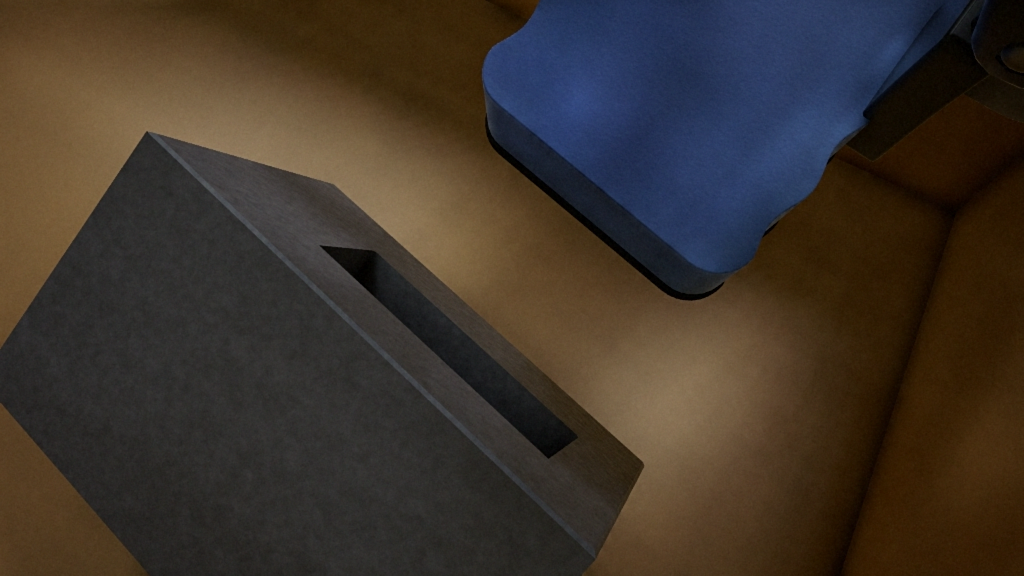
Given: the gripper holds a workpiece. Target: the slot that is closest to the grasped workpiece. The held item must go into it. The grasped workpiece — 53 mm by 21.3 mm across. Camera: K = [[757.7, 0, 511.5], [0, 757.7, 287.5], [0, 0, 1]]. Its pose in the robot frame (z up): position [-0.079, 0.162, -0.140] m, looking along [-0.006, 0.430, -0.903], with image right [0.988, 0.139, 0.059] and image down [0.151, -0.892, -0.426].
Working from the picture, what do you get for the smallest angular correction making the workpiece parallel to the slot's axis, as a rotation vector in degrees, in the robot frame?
[14, -9, -1]
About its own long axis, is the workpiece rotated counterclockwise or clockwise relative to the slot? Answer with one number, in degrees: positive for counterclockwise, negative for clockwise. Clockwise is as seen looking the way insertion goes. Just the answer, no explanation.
5
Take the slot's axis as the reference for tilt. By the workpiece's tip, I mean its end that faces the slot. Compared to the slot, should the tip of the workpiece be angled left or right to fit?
Right.
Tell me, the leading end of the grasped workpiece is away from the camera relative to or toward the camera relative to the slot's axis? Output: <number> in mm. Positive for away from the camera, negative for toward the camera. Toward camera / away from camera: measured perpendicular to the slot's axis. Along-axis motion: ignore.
-4.0
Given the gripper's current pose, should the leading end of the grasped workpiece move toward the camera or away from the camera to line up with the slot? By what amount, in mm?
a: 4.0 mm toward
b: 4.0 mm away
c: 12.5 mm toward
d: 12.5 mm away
b
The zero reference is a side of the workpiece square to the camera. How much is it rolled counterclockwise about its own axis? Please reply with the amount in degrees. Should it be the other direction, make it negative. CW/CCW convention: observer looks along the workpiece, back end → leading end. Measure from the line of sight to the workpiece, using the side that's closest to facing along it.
-8
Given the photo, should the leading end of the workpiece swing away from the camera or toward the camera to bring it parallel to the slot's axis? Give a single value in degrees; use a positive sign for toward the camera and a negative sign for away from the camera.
-17
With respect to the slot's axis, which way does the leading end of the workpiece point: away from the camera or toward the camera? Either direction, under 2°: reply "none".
Toward
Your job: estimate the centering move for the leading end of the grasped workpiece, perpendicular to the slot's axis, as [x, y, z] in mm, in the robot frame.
[-1.8, 3.3, -2.7]
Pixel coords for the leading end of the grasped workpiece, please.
(582, 204)
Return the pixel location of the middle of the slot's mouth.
(452, 343)
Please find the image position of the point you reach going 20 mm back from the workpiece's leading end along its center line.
(660, 117)
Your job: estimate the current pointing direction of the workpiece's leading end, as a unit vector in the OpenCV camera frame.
[-0.66, 0.74, -0.12]
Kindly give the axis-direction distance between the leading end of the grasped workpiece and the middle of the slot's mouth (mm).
33.3 mm
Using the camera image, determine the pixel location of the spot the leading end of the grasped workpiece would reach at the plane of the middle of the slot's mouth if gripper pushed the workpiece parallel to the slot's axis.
(459, 357)
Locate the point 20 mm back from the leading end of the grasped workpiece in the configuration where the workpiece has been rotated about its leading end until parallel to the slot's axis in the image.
(662, 105)
